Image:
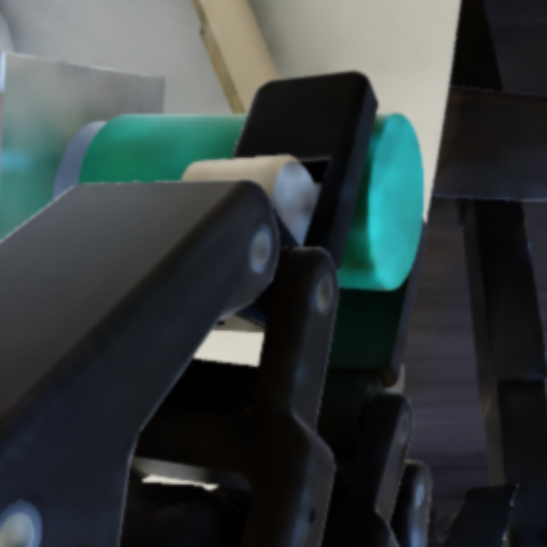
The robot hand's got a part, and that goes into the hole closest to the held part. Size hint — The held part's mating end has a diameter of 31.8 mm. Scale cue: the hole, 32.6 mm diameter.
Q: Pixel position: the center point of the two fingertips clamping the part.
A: (351, 154)

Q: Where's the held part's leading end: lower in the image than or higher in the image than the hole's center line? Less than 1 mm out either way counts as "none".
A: Higher

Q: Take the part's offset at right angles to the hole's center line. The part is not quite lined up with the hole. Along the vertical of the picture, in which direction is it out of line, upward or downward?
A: Upward

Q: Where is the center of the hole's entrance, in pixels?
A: (97, 197)

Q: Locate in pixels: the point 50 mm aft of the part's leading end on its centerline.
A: (350, 202)

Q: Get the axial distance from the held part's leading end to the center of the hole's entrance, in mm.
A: 7 mm

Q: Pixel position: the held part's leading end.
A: (124, 189)

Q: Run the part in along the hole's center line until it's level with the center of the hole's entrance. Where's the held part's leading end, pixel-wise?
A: (97, 187)

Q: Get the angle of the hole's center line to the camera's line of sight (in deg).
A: 57 degrees

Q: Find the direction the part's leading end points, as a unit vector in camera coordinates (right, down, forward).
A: [-0.86, 0.03, 0.50]

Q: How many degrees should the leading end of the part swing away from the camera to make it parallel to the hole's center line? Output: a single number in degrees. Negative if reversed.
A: -5

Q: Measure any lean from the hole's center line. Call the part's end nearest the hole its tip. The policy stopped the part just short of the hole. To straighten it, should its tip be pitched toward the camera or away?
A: Its tip should be pitched toward the camera.
